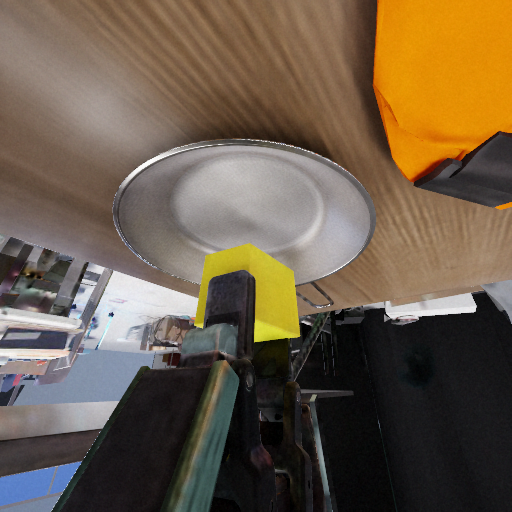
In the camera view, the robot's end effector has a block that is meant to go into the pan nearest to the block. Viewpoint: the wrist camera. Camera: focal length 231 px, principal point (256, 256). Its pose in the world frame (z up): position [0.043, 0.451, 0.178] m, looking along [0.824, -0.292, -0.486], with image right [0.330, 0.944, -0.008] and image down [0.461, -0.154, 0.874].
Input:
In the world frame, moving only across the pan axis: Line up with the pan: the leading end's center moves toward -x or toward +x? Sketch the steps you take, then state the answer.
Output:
Move to the right ≈ -3.5 mm, along [0.37, 0.93, 0.00]
Move further from the camera ≈ -7.2 mm, along [0.93, -0.37, 0.00]
x: -3.5 × 0.37 + -7.2 × 0.93 = -8.0 mm
Answer: -x
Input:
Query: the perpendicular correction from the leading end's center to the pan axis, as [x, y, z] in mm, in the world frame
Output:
[-8.0, -0.6, 0.0]
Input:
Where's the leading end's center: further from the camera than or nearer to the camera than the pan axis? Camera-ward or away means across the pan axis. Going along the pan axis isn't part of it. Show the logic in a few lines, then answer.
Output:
Leading end at (251, 263), pan at (245, 248)
Gap along the axis ≈ 6.0 mm
Pushed straight in, it lands at (251, 254)
Its miss has a component of 6.1 px further from the camera
Scale that way ≈ 0.85 px/mm
Offset = 6.1 / 0.85 = 7.2 mm
Answer: Further
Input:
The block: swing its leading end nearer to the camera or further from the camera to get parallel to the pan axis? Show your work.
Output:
If it were straight, the block would be seen about 63° from end-on
It's seen about 56° from end-on
Its back end leans 63 - 56 = 7° nearer to the camera, so its leading end points further from the camera
Answer: Nearer
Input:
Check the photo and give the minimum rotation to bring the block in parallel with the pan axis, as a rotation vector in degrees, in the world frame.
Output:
[2, 6, 0]
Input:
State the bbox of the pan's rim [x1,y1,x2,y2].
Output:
[119, 148, 368, 288]
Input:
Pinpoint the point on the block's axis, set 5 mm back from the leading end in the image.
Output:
(251, 270)
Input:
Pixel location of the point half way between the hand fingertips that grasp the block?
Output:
(254, 294)
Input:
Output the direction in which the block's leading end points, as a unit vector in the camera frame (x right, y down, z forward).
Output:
[0.01, -0.81, 0.58]
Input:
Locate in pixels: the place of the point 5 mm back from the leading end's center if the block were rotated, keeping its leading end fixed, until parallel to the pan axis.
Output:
(251, 271)
